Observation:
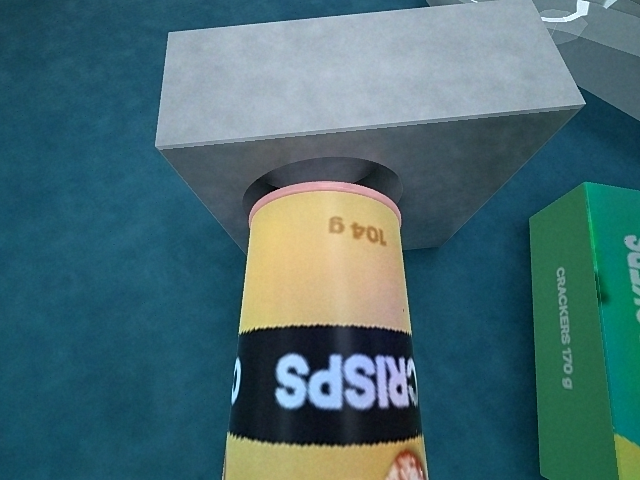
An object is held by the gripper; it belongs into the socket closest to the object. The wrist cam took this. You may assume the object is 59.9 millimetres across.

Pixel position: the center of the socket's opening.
(323, 205)

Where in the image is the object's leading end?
(324, 224)

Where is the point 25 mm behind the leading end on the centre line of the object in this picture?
(324, 283)

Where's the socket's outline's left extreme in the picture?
(245, 213)

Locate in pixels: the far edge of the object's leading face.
(327, 252)

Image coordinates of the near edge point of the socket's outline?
(317, 157)

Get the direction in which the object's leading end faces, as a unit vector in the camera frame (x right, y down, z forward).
[0.01, -0.91, 0.42]

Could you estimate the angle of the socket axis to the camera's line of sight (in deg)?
63

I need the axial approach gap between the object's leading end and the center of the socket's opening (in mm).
7.2

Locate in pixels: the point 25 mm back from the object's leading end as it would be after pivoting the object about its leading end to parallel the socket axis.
(331, 284)

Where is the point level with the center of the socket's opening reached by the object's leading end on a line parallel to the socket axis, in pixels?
(323, 208)

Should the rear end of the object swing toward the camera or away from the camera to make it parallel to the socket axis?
away

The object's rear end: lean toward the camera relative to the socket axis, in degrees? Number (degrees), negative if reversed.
4

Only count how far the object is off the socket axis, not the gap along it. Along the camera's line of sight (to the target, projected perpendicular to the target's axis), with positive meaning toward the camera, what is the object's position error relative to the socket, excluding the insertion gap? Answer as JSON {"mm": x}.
{"mm": -2.8}

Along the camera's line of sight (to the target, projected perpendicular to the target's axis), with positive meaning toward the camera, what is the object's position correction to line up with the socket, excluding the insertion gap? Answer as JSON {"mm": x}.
{"mm": 2.8}

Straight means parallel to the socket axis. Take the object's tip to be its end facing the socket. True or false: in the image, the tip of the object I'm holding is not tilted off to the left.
True

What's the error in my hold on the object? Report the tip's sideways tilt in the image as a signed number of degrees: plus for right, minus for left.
5°

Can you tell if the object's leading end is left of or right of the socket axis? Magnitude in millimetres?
0.1 mm left

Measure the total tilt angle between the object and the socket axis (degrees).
7
